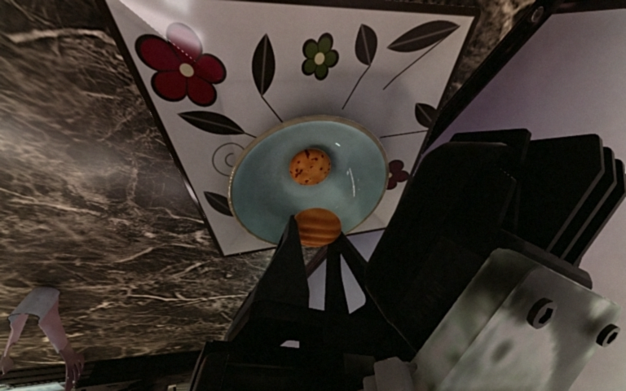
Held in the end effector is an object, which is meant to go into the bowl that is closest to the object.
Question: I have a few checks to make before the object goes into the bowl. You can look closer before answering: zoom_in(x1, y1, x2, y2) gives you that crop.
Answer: zoom_in(170, 0, 500, 330)
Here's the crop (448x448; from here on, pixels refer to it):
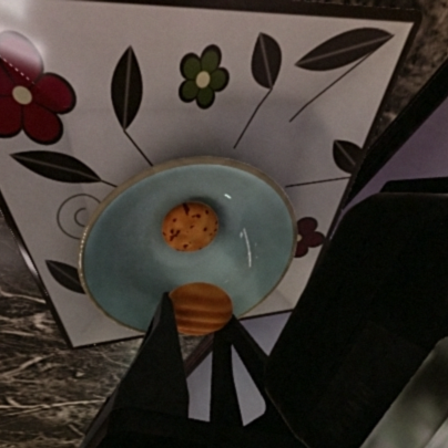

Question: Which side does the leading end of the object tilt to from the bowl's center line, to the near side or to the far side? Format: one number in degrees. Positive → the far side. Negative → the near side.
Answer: 4

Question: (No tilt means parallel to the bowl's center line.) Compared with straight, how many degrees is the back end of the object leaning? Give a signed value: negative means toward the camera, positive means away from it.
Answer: -4°

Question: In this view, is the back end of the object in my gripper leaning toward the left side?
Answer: Yes

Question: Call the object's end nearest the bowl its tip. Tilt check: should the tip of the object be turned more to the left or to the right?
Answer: left

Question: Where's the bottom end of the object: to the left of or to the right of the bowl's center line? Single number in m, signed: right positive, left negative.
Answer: -0.0051

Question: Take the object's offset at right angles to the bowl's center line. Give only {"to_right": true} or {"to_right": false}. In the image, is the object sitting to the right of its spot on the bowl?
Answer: {"to_right": false}

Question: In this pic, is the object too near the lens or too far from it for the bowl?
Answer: Too far

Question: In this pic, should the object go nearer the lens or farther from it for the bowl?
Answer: Nearer
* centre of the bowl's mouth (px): (194, 269)
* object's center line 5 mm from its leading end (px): (198, 312)
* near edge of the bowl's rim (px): (162, 171)
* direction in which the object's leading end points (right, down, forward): [-0.03, -0.62, 0.78]

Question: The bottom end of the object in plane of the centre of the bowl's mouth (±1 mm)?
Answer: no
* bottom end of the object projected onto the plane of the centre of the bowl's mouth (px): (193, 291)
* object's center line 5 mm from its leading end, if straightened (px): (199, 312)
